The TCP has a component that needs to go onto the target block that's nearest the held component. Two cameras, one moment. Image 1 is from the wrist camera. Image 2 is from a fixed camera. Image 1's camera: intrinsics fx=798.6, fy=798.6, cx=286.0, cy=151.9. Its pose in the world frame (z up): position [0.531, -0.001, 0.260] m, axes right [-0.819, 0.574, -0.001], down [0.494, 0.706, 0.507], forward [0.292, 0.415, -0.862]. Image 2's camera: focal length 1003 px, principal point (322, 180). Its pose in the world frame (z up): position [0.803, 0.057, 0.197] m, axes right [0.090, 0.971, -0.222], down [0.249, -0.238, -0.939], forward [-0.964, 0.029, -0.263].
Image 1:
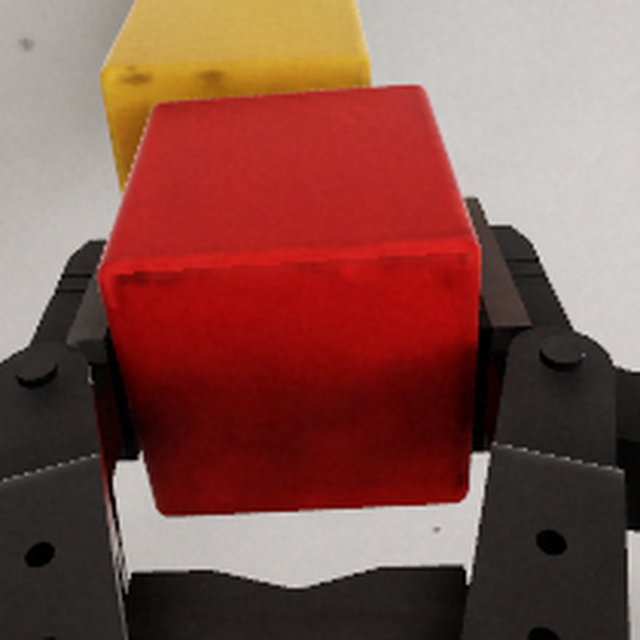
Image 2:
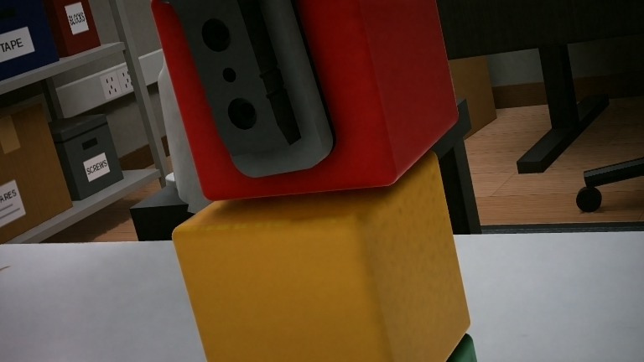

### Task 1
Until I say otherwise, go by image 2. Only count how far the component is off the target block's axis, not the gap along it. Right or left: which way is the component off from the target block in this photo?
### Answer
It's off to the right.
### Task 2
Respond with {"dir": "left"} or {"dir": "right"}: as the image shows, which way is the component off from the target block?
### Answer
{"dir": "right"}
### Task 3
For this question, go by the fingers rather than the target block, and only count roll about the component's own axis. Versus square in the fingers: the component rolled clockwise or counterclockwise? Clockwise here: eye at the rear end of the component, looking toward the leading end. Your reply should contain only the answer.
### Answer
Counterclockwise
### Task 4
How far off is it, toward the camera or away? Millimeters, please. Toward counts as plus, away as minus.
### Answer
-7 mm
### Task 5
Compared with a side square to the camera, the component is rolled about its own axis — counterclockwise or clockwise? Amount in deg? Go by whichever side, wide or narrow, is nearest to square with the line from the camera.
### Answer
28 deg clockwise
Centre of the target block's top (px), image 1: (243, 183)
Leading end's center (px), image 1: (297, 204)
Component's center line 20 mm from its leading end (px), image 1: (298, 274)
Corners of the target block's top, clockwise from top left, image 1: (96, 73), (370, 60), (369, 277), (136, 286)
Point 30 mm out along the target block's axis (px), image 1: (234, 290)
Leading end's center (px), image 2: (336, 161)
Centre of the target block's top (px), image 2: (306, 186)
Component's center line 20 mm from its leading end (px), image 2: (317, 79)
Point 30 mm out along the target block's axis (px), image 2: (275, 58)
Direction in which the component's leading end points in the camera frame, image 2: [0.23, 0.94, 0.26]
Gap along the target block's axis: 2 mm
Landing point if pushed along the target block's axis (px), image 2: (339, 171)
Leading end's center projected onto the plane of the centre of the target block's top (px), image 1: (297, 197)
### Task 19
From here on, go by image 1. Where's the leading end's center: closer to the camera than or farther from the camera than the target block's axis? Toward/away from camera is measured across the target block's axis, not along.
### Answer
Farther
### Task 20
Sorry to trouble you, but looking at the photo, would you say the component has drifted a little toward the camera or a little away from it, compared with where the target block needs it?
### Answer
away
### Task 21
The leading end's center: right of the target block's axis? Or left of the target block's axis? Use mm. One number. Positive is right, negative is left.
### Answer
10
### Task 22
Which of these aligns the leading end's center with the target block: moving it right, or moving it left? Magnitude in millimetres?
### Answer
10 mm left
